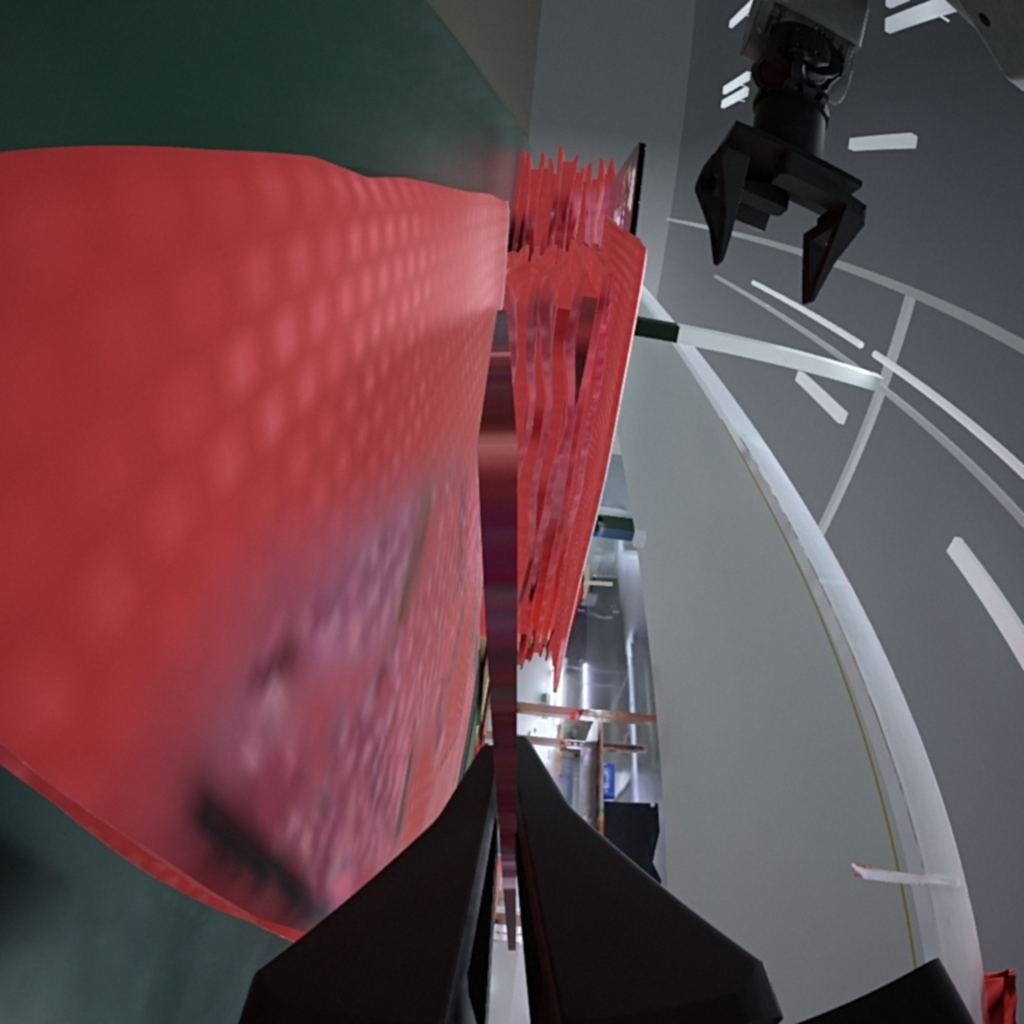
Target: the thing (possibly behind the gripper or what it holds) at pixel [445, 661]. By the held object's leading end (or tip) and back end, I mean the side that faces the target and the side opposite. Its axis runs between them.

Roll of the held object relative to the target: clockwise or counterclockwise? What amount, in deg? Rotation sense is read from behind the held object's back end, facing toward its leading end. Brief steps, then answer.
Across its leading end, its midline runs from (501, 553) to (503, 891)
Matched to the target, that would run from (501, 543) to (503, 895)
So it's rolled about 4° clockwise
Answer: Clockwise, 4°
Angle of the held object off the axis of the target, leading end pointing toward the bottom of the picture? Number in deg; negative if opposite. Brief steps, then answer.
Leading end at (501, 679)
10 mm back along its center line: (529, 678)
If it were straight, that would be at (529, 682)
The difference has a component of 4.0 px toward the top of the picture
At about 2.7 px/mm, that's 4.0 / 2.7 = 1.5 mm
Its back end leans asin(1.5 / 10) = 9° that way, so its leading end points toward the bottom of the picture
Answer: 9
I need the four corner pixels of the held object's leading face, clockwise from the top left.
(497, 289), (505, 707), (508, 953), (477, 460)
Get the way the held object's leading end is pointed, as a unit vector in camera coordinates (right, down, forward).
[-1.00, 0.01, -0.01]
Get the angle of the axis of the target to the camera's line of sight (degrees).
83°
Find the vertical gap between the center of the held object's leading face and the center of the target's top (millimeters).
20.1 mm
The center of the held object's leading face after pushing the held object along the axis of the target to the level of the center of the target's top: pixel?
(447, 671)
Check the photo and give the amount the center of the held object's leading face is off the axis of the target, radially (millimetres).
9.1 mm
